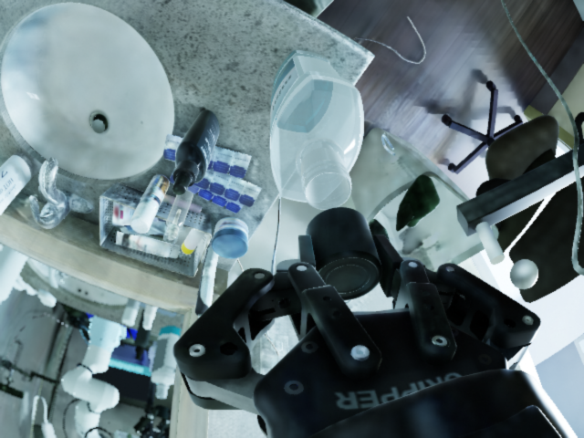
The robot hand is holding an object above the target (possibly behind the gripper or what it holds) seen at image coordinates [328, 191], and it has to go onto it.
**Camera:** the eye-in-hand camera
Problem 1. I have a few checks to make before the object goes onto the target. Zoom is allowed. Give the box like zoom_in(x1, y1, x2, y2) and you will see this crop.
zoom_in(210, 100, 410, 300)
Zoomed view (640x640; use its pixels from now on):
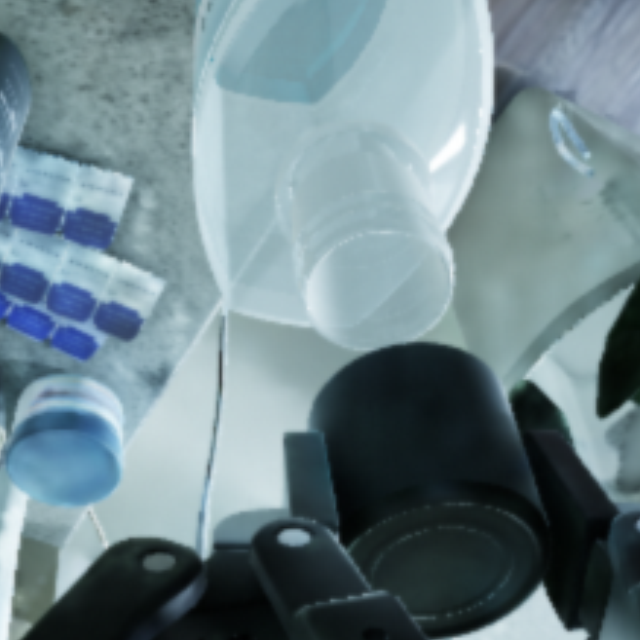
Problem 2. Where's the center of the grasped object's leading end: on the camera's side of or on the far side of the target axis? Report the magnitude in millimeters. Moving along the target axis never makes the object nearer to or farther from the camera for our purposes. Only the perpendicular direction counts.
10.9 mm to the far side
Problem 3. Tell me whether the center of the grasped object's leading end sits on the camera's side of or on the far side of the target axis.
Far side
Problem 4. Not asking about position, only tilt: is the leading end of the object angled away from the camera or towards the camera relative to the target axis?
Away
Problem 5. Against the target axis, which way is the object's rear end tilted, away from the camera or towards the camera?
Towards
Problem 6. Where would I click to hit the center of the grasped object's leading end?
(408, 423)
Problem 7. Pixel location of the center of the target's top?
(378, 292)
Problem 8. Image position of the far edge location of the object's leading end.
(424, 492)
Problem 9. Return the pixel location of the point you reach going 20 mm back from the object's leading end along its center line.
(422, 491)
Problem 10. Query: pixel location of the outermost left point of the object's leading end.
(309, 445)
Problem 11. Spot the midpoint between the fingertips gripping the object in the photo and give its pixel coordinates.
(417, 474)
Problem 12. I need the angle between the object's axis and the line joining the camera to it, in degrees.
41
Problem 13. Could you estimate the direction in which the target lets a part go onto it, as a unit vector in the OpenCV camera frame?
[-0.06, -0.68, 0.73]
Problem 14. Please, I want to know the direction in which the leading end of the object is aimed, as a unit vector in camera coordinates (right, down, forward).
[-0.01, -0.61, 0.79]
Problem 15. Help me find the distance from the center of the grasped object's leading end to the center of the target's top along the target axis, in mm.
30.0
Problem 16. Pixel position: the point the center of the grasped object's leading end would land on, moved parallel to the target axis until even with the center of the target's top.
(385, 329)
